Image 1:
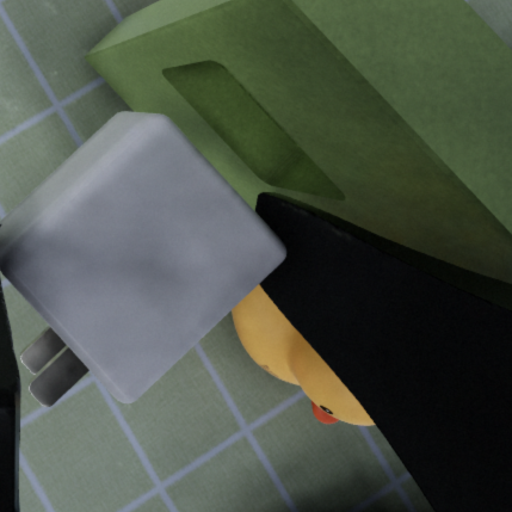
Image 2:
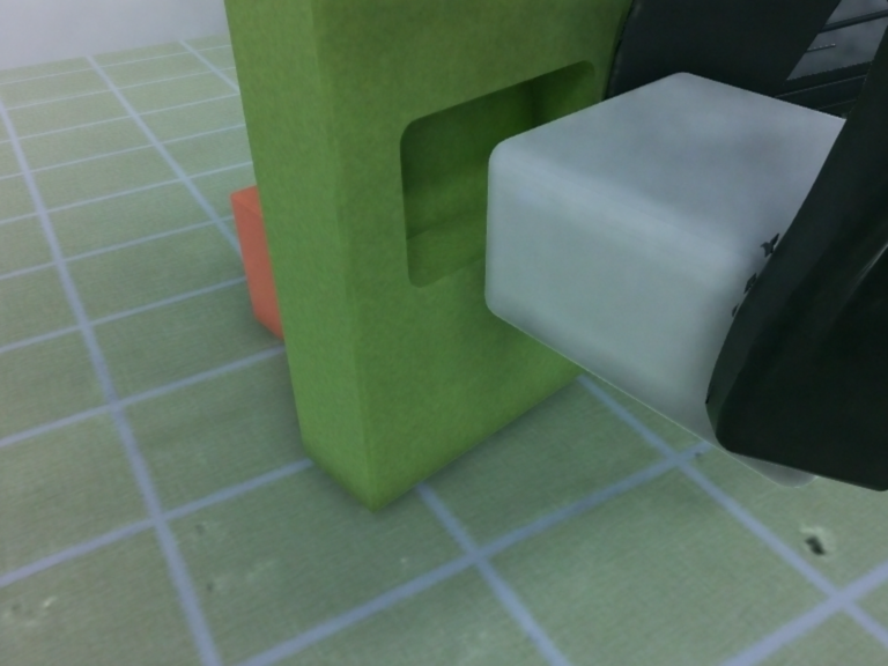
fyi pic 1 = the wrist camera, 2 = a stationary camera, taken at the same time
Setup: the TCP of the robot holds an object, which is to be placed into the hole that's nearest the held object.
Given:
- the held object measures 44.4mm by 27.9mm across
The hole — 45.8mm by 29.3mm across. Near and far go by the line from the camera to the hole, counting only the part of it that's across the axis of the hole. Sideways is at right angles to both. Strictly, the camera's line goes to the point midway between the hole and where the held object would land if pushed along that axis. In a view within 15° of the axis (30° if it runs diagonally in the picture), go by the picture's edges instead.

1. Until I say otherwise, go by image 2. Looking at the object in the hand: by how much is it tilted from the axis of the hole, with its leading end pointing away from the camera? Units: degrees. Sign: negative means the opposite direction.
-0.8
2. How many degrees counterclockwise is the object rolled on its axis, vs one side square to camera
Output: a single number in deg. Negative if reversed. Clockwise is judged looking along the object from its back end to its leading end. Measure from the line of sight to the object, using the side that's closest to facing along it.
31.6
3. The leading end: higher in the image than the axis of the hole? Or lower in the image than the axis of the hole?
higher
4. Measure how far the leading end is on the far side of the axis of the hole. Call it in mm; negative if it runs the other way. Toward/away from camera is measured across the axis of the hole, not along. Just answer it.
-3
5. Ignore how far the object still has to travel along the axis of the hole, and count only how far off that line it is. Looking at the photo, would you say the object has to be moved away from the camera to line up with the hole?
Yes
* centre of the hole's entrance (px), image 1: (243,128)
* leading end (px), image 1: (200,171)
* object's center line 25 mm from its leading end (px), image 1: (128,238)
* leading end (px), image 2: (578,184)
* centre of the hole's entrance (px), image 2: (505,171)
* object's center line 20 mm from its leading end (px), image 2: (687,231)
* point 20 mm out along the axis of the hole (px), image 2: (597,207)
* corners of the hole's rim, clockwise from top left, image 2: (397,125), (596,55), (585,206), (409,294)
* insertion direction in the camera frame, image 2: [-0.67, -0.40, 0.62]
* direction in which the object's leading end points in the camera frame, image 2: [-0.67, -0.44, 0.60]
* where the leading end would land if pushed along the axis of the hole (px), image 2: (498,154)
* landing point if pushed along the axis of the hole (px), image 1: (248,124)
